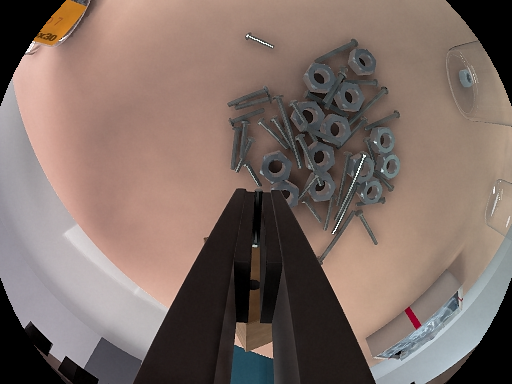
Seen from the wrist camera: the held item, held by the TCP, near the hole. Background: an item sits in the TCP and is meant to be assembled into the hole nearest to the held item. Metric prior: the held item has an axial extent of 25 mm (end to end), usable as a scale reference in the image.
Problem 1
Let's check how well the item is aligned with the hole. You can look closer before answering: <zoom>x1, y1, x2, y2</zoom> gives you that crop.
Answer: <zoom>210, 150, 360, 300</zoom>
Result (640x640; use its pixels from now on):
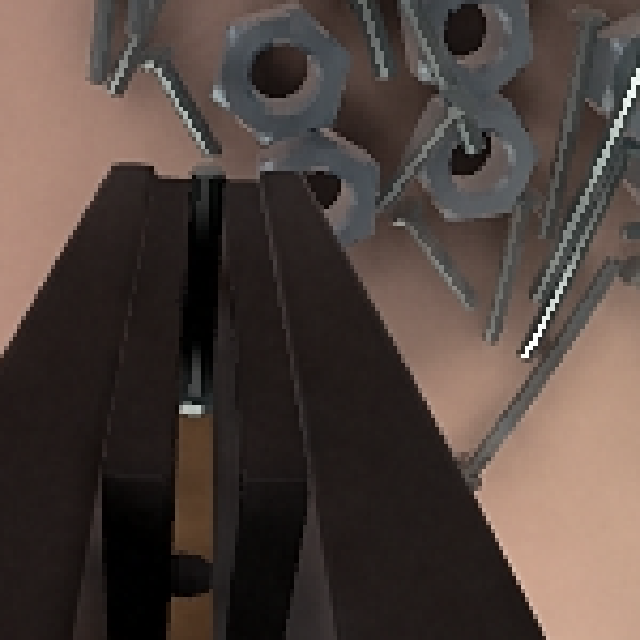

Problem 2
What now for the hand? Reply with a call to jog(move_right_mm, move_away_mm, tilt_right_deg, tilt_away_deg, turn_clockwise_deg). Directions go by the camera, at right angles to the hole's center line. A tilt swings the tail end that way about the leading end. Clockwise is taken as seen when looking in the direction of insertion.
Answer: jog(-0.3, -2.1, 0, -1, 0)

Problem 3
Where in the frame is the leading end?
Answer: (195, 409)

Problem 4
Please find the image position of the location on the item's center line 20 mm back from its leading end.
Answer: (205, 219)

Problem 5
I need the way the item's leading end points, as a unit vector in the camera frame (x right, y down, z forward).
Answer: [-0.04, 0.96, 0.29]

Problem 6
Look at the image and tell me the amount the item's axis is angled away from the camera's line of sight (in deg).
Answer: 57 degrees

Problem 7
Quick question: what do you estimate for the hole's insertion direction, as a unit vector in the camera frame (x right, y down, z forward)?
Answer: [-0.04, 0.95, 0.31]

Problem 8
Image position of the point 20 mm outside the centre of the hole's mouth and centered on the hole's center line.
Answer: (190, 435)

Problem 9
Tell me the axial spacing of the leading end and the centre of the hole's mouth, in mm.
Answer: 21.7 mm

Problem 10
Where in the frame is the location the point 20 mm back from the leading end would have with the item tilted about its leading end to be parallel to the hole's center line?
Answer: (204, 221)

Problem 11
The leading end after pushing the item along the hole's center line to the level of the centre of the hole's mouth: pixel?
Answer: (187, 562)
